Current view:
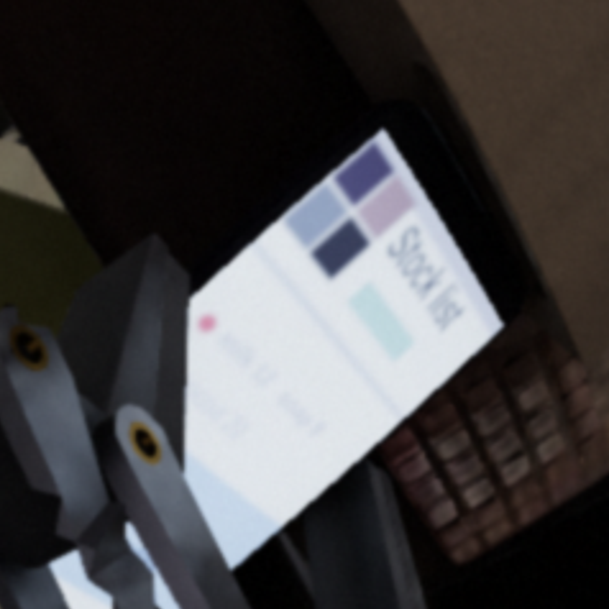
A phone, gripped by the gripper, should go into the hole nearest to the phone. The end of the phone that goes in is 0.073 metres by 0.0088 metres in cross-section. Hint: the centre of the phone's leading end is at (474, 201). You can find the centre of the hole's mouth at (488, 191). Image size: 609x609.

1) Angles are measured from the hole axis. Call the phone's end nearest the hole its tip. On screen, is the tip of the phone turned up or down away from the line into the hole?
up

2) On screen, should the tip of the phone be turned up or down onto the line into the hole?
down

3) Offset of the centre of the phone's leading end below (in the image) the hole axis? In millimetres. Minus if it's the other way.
0.0

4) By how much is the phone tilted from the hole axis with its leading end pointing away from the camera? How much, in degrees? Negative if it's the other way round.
5

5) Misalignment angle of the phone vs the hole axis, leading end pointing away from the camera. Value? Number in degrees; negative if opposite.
5

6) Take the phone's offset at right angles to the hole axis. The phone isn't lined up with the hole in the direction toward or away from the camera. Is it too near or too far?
Too far

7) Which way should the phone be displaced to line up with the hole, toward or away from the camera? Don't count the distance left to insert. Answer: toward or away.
toward
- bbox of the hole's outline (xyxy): [405, 57, 551, 304]
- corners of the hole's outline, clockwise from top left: (405, 57), (427, 65), (551, 304), (529, 287)
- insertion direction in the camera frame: [0.79, -0.61, -0.10]
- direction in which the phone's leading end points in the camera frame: [0.74, -0.67, -0.01]
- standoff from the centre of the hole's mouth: 2.1 mm
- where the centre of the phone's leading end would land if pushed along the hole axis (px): (481, 196)
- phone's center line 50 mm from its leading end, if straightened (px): (315, 325)
